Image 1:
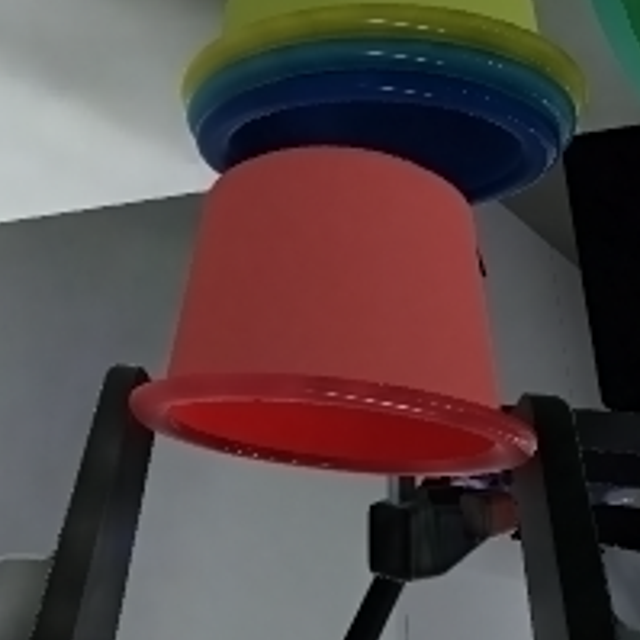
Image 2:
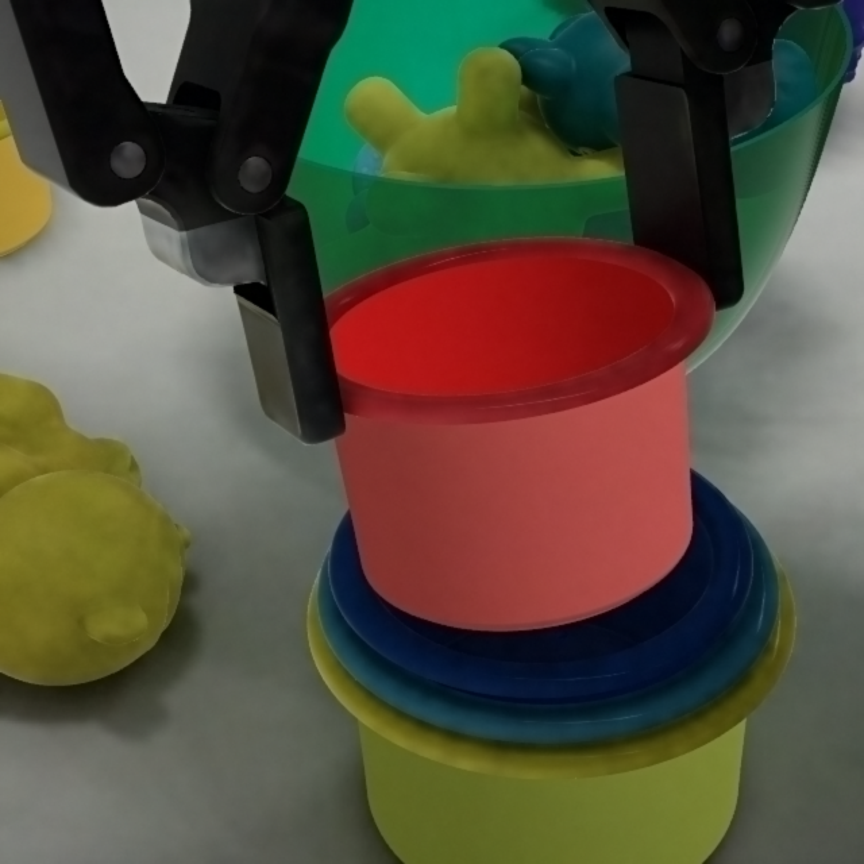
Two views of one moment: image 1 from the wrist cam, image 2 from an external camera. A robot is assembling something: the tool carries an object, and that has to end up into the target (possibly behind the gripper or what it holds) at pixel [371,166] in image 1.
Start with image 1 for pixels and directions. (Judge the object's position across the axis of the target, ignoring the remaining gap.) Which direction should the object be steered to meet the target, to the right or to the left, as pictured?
It should be steered to the right.

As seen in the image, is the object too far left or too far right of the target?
Too far left

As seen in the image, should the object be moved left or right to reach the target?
Right

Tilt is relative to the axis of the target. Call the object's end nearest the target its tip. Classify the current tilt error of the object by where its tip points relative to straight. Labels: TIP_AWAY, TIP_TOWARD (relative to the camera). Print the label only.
TIP_AWAY

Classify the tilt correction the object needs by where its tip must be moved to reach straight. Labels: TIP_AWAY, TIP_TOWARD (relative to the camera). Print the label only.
TIP_TOWARD

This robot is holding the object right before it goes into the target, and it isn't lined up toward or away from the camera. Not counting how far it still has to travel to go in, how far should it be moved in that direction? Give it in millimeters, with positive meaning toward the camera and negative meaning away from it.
+8.1 mm
